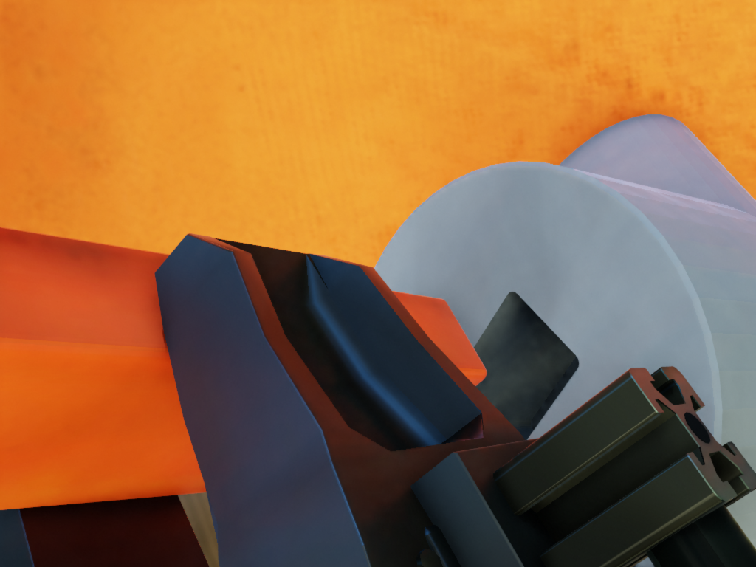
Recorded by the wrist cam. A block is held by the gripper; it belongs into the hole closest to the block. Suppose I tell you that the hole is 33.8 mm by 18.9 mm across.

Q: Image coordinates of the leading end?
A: (405, 391)
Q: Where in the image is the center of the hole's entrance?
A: (494, 399)
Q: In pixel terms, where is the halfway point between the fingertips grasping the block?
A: (133, 355)
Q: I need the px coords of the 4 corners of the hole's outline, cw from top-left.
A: (511, 287), (582, 362), (477, 509), (420, 431)
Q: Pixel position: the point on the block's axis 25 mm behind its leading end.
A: (290, 387)
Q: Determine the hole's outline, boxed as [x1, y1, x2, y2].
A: [420, 287, 582, 509]
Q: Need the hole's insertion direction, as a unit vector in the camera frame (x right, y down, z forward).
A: [0.75, 0.06, 0.65]
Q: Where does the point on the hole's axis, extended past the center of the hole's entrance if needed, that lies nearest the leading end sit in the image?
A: (402, 402)
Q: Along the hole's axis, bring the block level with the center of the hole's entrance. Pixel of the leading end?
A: (497, 388)
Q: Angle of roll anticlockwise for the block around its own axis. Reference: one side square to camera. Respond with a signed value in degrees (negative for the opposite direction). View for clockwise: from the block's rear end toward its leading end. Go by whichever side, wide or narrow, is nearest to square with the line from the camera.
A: +36
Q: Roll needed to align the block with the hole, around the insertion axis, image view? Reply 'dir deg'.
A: ccw 13
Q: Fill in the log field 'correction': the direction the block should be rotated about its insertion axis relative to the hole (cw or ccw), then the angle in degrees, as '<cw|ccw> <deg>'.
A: ccw 13
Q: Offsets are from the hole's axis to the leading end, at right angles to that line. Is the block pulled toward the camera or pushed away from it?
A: pulled
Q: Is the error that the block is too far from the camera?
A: No
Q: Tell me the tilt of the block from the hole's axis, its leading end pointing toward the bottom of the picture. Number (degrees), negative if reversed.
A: +2
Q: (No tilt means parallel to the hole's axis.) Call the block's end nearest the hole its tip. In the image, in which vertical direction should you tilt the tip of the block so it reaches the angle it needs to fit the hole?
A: Up
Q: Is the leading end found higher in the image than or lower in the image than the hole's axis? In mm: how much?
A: 1.8 mm higher
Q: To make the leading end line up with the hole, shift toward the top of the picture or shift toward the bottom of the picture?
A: Down
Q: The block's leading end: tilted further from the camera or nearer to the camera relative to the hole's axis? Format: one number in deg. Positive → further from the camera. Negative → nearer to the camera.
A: +9
